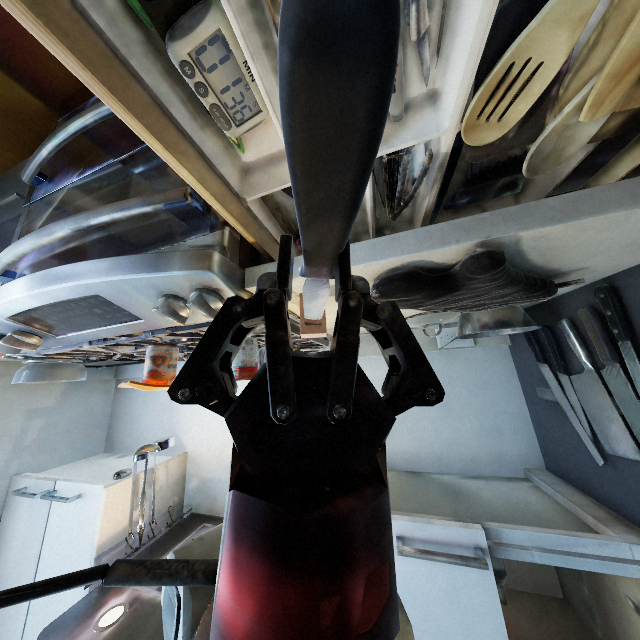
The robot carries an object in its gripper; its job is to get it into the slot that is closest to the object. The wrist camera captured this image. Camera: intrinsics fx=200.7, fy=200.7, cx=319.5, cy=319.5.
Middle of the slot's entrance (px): (312, 323)
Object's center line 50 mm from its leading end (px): (313, 310)
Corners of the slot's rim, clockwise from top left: (304, 322), (321, 321), (321, 324), (304, 325)
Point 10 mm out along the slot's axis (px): (312, 322)
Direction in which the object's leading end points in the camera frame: [-0.05, 0.24, 0.97]
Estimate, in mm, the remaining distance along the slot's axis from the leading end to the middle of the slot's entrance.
Unclear when looking along the axis: roughly 23 to 61 mm. A look from the side would settle it.
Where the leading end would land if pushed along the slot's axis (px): (313, 326)
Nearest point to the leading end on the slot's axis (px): (313, 315)
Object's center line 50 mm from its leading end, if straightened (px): (313, 309)
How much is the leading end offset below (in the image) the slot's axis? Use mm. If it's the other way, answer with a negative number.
5.5
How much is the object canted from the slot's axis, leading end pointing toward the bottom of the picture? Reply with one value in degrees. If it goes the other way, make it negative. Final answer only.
-1
